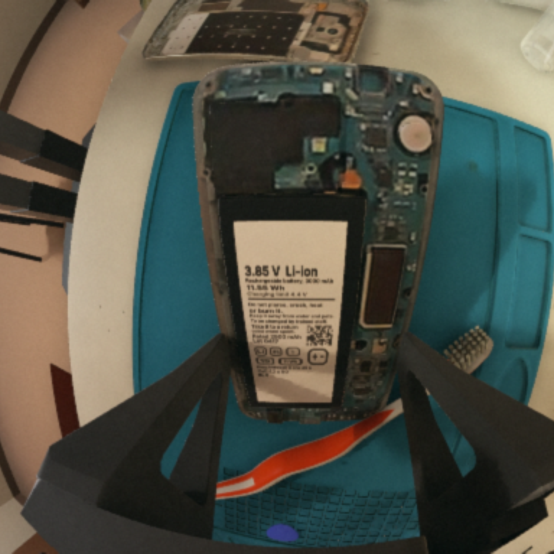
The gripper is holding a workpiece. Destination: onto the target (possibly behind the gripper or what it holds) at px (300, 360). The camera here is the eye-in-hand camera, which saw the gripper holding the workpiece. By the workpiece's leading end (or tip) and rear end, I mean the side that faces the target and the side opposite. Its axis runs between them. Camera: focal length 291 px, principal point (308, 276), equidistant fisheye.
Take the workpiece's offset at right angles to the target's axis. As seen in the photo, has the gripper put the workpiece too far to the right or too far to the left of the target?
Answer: It has put it too far to the right.
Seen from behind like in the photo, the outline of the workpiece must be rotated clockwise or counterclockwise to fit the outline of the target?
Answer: clockwise
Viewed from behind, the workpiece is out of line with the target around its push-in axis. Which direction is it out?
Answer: Counterclockwise
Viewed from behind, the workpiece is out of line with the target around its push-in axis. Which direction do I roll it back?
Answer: Clockwise
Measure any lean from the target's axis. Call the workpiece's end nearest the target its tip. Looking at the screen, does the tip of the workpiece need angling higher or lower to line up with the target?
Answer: Lower
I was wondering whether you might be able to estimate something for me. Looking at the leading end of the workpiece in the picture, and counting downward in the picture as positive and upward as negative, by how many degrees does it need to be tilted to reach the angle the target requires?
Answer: +27.9°
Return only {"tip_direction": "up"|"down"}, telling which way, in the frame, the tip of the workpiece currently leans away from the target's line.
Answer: {"tip_direction": "up"}
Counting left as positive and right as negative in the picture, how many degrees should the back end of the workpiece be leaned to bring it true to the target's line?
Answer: 4.5°
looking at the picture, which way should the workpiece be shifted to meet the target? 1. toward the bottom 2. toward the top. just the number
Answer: 1
